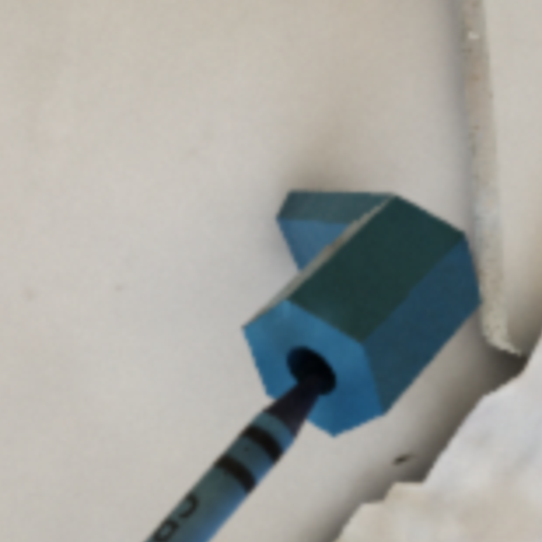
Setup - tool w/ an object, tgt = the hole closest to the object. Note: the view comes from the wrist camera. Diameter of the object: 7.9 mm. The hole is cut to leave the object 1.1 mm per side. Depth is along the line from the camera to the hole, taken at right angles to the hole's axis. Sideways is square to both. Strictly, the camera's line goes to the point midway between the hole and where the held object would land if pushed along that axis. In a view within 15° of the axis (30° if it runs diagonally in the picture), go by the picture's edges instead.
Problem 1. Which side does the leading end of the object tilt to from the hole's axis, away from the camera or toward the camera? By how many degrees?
Toward, 9 deg
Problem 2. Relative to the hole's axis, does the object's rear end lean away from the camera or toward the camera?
Away
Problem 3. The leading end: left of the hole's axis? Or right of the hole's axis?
Right
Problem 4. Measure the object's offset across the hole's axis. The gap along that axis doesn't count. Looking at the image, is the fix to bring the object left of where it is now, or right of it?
The fix is to bring it left.
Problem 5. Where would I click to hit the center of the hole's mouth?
(311, 371)
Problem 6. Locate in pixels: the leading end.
(317, 380)
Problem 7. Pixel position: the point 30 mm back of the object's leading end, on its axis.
(210, 503)
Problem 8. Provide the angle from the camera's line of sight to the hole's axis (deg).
52 deg
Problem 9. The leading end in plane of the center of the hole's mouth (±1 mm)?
Yes
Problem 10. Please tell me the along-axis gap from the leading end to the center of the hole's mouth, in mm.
0 mm
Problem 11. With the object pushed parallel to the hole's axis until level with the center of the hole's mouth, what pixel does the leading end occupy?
(318, 379)
